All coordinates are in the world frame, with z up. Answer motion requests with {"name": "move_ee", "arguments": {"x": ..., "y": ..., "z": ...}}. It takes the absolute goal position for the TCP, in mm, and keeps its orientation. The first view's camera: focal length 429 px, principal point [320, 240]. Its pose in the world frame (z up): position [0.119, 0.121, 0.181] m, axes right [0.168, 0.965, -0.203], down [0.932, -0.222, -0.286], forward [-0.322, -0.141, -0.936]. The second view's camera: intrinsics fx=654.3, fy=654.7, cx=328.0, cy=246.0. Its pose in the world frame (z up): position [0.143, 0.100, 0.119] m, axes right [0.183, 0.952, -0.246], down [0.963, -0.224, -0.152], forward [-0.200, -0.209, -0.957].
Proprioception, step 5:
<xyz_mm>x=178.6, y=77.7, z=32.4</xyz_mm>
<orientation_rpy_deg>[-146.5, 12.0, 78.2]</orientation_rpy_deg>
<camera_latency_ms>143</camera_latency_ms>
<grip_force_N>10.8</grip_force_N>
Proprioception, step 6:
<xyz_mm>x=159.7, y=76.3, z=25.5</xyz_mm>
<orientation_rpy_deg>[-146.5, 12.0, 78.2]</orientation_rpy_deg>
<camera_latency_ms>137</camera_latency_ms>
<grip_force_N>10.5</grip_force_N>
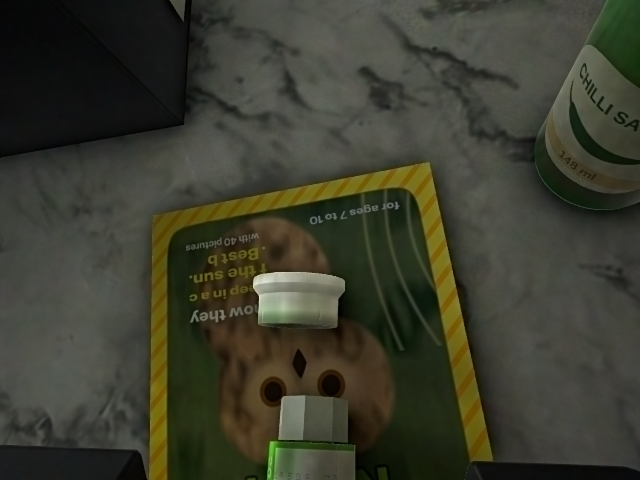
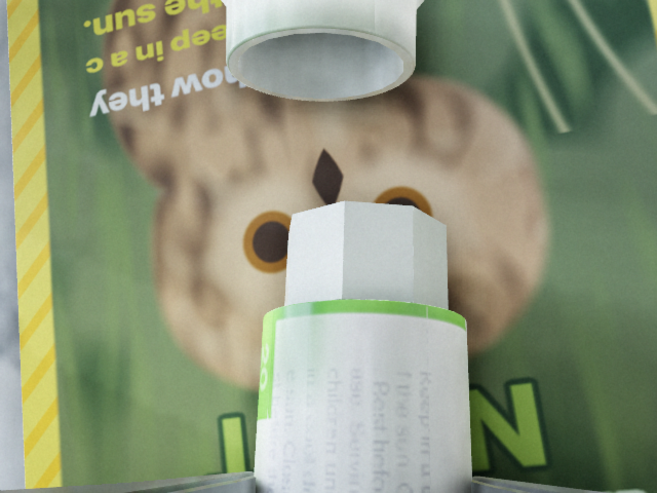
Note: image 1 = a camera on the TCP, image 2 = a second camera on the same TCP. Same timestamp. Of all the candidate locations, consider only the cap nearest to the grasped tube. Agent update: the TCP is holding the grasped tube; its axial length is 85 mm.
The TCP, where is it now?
x=159.7, y=76.3, z=25.5

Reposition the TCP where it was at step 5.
{"name": "move_ee", "arguments": {"x": 178.6, "y": 77.7, "z": 32.4}}
